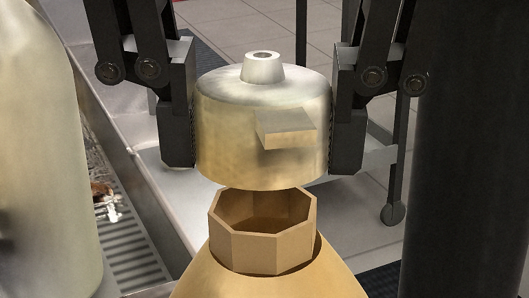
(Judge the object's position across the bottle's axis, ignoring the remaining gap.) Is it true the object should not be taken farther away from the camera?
Yes
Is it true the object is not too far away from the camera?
No
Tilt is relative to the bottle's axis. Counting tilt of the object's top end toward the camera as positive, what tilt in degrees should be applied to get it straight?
5°
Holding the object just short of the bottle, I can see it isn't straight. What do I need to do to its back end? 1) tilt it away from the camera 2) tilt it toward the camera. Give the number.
2
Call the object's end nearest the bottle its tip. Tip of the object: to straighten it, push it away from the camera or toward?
Away
